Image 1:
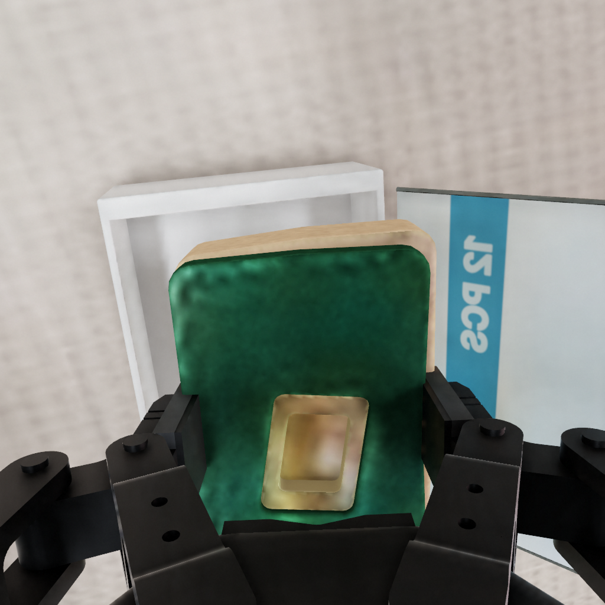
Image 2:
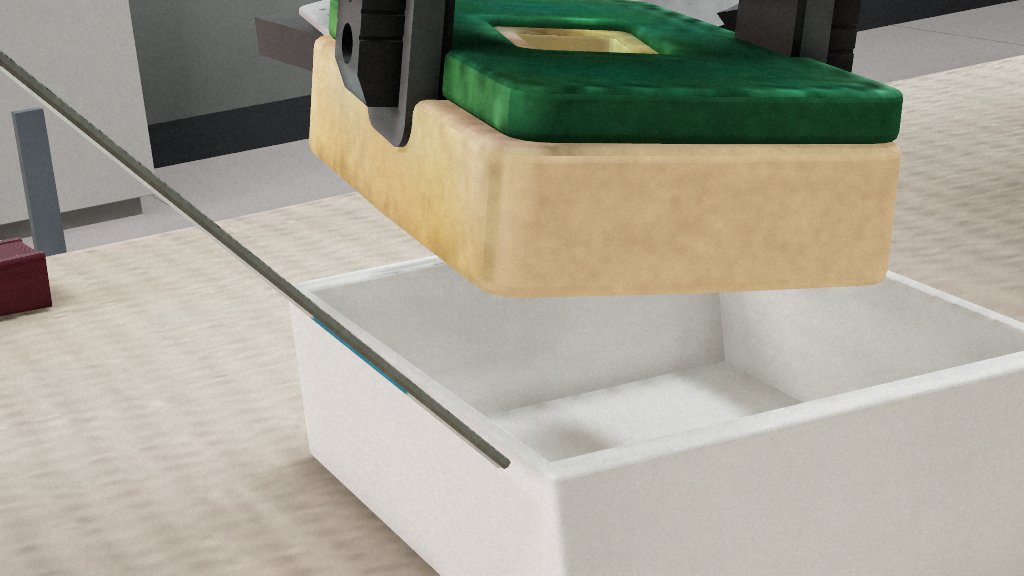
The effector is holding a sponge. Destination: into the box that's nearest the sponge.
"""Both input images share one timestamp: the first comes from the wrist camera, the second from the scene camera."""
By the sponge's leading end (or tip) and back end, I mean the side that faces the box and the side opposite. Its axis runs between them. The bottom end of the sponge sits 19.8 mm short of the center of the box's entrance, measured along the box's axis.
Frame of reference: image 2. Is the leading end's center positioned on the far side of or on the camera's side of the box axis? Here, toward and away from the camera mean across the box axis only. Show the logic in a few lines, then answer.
Image 2: leading end at (574, 212), box at (641, 311)
Image 1: leading end at (308, 400), box at (267, 379)
Let g be the gap along the axis, d the offset away from image 2's camera, and s the offset to the right in image 2
s ≈ -9.8 mm
In image 2 it looks 17.8 mm out along the axis: 0.96 g + 0.27 d = 17.8
In image 1 it looks 10.2 mm out along the axis: 0.47 g + 0.77 d - 0.44 s = 10.2
Solving: g = 19.8 mm, d = -4.4 mm
Answer: camera's side
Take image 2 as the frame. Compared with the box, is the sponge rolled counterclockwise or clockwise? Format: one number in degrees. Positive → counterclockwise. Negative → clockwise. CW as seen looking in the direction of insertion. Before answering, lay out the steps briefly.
Across its leading end, its midline runs from (374, 212) to (762, 211)
Matched to the box, that would run from (375, 213) to (760, 210)
So it's rolled about 1° clockwise
Answer: -1
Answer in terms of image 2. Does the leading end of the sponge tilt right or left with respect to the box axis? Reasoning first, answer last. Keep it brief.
Leading end at (574, 212)
30 mm back along its center line: (588, 35)
If it were straight, that would be at (556, 36)
The difference has a component of 32.3 px right
At about 6.02 px/mm, that's 32.3 / 6.02 = 5.4 mm
Its back end leans asin(5.4 / 30) = 10° that way, so its leading end points left
Answer: left
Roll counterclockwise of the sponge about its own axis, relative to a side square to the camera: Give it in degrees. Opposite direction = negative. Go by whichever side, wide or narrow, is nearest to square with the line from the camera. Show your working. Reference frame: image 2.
Across its leading end, its midline runs from (374, 212) to (762, 211)
Square to the camera, that would run from (367, 195) to (782, 228)
So it's rolled about 22° counterclockwise
Answer: 22
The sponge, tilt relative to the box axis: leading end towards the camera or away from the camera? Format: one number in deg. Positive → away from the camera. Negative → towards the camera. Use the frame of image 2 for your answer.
-1
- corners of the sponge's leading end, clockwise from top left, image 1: (177, 231), (419, 217), (416, 540), (217, 550)
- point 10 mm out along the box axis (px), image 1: (271, 392)
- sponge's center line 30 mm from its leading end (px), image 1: (310, 452)
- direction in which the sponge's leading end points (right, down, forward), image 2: [-0.07, 0.97, 0.24]
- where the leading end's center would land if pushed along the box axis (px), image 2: (586, 323)
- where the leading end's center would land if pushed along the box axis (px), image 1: (297, 373)
